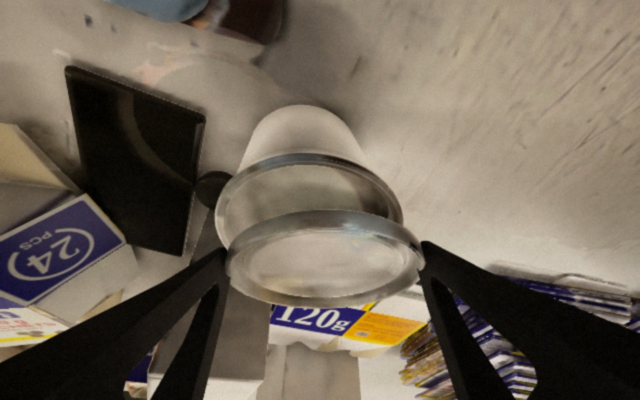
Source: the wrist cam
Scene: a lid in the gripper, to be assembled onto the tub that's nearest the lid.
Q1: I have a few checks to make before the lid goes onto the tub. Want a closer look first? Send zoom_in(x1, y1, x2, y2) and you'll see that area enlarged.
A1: zoom_in(90, 10, 480, 400)
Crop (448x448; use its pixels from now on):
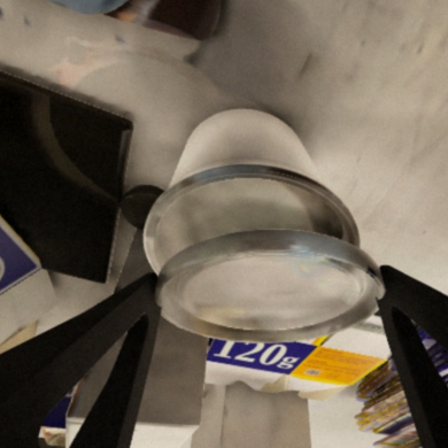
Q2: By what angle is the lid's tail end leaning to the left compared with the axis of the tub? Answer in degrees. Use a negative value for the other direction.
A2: -2
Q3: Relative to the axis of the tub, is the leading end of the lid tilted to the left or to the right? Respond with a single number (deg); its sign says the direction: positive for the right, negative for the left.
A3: -2
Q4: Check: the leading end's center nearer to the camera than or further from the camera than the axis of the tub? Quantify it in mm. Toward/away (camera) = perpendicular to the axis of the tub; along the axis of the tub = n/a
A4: 0.7 mm further
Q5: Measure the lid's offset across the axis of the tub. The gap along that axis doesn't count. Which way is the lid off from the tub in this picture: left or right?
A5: right
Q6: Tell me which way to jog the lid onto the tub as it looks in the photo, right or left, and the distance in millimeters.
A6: Left, 7.5 millimeters
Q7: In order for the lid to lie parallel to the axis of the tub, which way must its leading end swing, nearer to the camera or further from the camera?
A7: further
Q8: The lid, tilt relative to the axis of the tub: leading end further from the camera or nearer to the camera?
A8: nearer
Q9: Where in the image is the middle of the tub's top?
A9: [251, 259]
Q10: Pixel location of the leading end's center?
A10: [269, 290]
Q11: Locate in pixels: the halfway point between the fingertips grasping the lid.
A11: [268, 281]
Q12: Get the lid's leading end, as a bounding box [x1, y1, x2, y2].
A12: [158, 227, 380, 327]
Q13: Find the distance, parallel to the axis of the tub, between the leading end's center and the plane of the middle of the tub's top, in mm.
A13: 15.6 mm
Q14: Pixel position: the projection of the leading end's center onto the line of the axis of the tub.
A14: [250, 289]
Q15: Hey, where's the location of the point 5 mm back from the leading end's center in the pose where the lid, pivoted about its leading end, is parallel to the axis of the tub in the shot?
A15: [269, 301]
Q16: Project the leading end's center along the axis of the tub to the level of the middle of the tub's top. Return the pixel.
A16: [269, 260]
